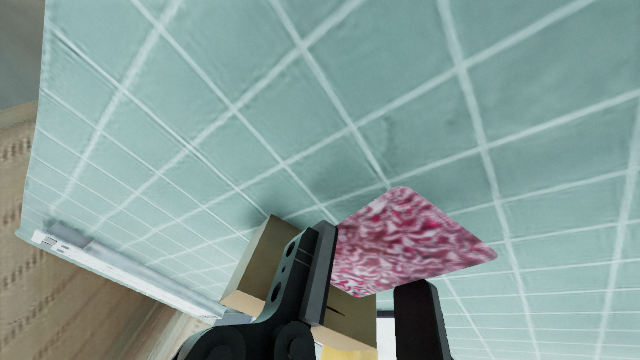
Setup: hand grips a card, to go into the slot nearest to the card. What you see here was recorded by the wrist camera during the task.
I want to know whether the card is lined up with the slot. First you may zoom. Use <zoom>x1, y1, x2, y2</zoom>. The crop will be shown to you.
<zoom>230, 30, 560, 360</zoom>
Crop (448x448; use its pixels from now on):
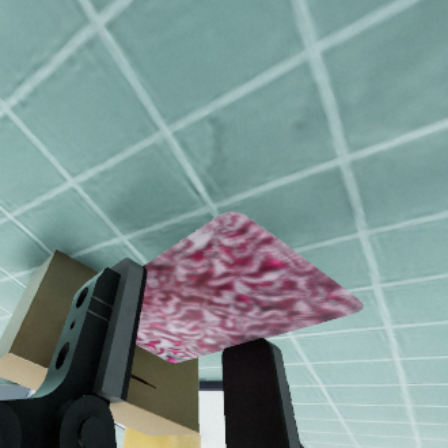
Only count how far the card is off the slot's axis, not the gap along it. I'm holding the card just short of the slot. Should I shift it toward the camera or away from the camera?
I should shift it away from the camera.
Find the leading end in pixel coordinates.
(125, 339)
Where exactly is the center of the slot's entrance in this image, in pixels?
(110, 366)
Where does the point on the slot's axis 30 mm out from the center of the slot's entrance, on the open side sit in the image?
(147, 353)
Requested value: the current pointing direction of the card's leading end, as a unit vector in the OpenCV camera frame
[-0.56, 0.54, 0.63]
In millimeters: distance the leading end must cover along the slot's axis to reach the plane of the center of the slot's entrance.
21.6 mm
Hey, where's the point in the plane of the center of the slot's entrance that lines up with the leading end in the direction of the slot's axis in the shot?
(101, 350)
